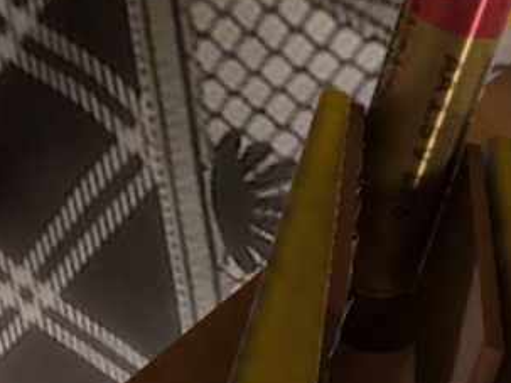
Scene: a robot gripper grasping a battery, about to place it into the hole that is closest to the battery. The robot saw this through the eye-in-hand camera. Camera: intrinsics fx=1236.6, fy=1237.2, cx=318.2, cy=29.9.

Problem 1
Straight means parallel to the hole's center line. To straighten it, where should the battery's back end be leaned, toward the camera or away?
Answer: It should be leaned toward the camera.
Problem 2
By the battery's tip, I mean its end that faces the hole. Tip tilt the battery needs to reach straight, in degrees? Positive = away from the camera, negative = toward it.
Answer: +9°
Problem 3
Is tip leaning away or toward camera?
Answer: toward
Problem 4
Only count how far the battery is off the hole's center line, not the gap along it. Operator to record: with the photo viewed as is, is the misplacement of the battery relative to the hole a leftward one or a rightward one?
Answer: Leftward
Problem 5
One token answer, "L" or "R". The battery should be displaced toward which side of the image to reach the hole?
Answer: R
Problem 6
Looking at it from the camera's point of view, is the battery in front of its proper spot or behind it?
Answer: behind
